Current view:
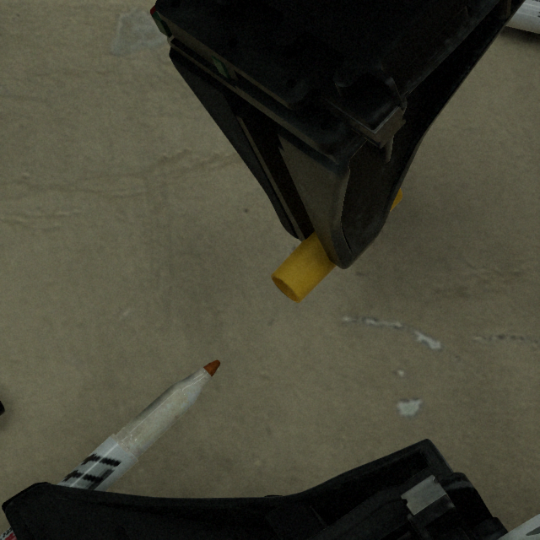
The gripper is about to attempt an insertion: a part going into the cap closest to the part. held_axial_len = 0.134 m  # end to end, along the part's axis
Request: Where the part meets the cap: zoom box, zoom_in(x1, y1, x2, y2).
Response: zoom_in(100, 240, 340, 480)
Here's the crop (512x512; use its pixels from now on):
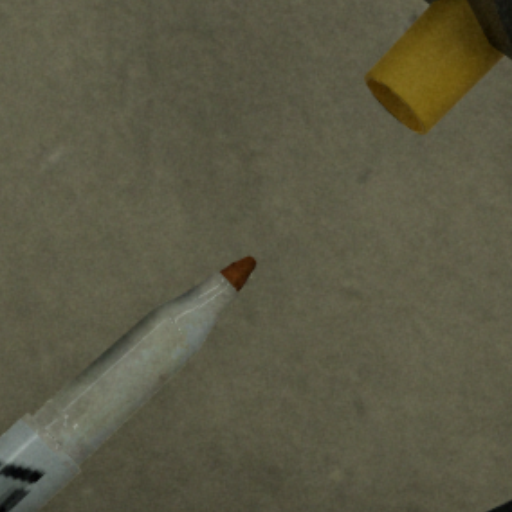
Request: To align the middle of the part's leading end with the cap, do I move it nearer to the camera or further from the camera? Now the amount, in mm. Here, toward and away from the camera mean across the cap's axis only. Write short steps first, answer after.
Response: Leading end at (254, 258), cap at (394, 105)
Gap along the axis ≈ 27.1 mm
Pushed straight in, it lands at (401, 105)
Its miss has a component of 4.5 px nearer to the camera
Scale that way ≈ 1.7 px/mm
Offset = 4.5 / 1.7 = 2.6 mm
So: Further, 2.6 mm
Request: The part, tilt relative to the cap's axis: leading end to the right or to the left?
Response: Right
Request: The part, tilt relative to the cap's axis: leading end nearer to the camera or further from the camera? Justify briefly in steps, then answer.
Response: Leading end at (254, 258)
30 mm back along its center line: (76, 421)
If it were straight, that would be at (88, 431)
The difference has a component of 1.7 px further from the camera
At about 0.96 px/mm, that's 1.7 / 0.96 = 1.8 mm
Its rear end leans asin(1.8 / 30) = 3° that way, so its leading end points nearer to the camera
So: Nearer
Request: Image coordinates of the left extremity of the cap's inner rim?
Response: (368, 79)
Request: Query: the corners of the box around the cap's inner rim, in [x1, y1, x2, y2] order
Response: [368, 79, 422, 131]
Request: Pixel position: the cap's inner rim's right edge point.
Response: (421, 131)
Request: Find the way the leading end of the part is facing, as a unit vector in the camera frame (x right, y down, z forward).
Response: [0.73, -0.67, 0.16]
